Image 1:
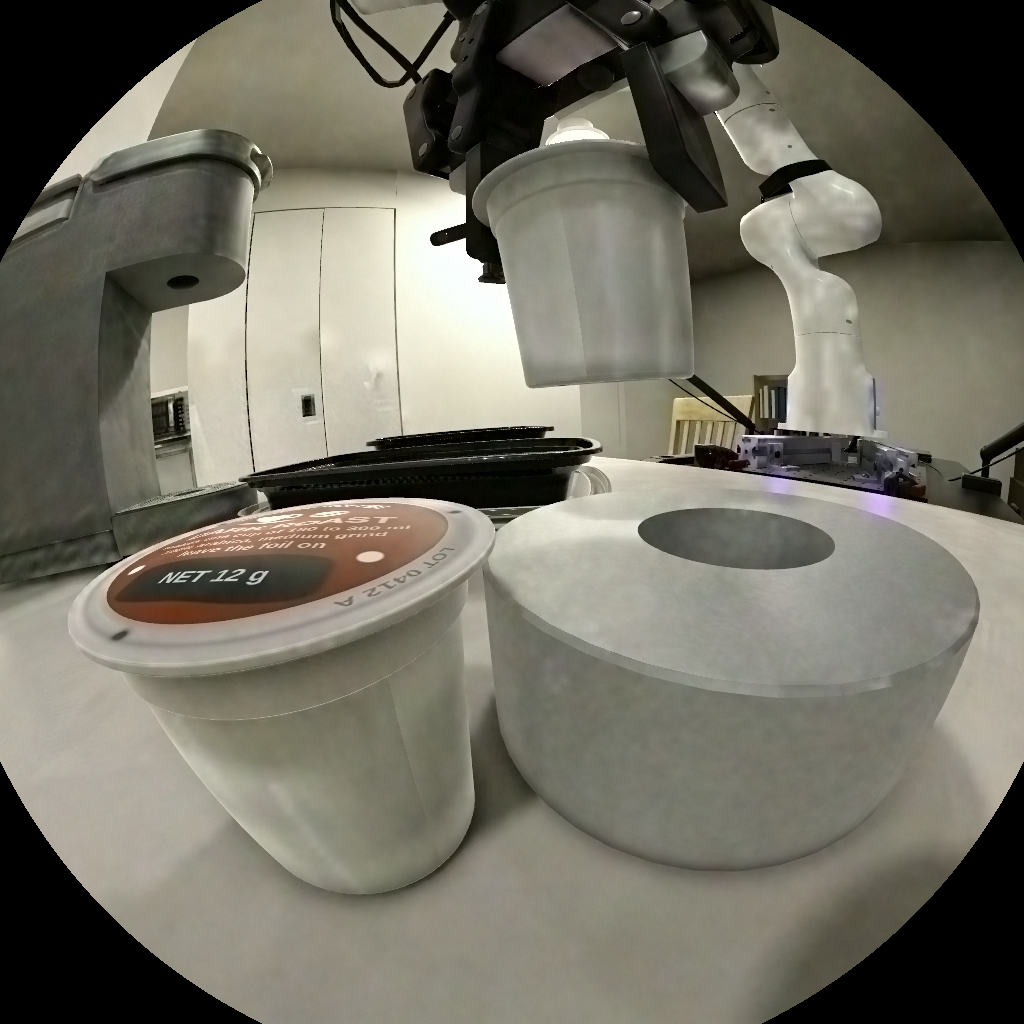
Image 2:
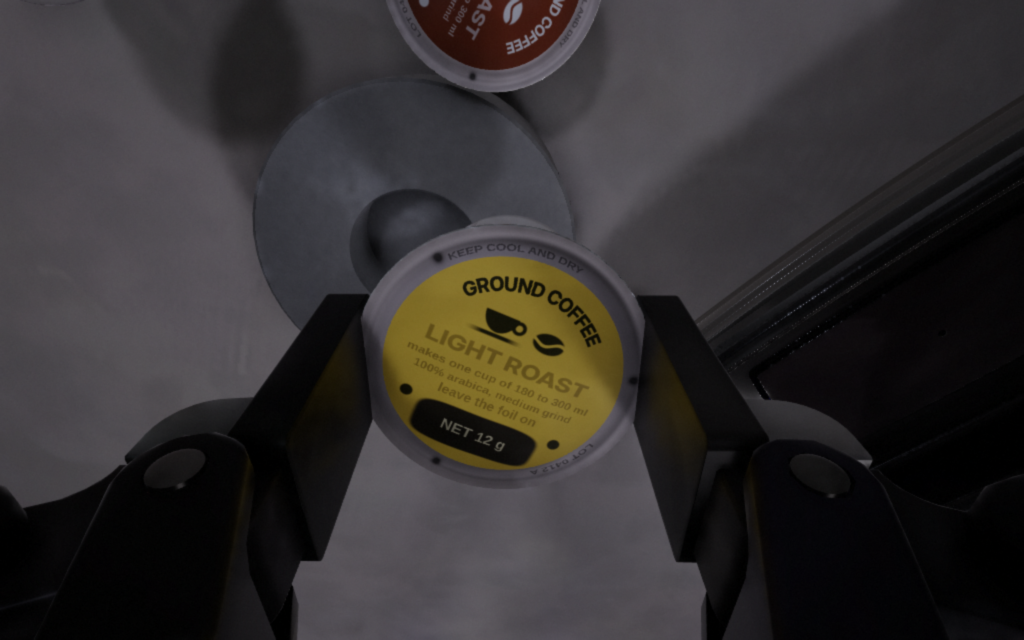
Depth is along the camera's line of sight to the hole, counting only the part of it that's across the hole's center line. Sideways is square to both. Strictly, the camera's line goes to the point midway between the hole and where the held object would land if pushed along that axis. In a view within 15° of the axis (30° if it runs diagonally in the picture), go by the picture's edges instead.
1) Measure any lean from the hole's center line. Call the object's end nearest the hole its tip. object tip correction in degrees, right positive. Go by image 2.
-2
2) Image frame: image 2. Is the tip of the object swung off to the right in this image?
Yes.
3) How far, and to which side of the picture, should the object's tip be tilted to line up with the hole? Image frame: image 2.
2° to the left
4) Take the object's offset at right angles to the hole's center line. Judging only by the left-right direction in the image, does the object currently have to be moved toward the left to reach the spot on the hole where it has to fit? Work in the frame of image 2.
Yes
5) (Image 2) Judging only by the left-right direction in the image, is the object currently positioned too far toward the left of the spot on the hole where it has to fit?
No
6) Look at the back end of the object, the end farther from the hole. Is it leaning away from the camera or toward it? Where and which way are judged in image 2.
Toward it
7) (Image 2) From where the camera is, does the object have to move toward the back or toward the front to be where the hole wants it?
back
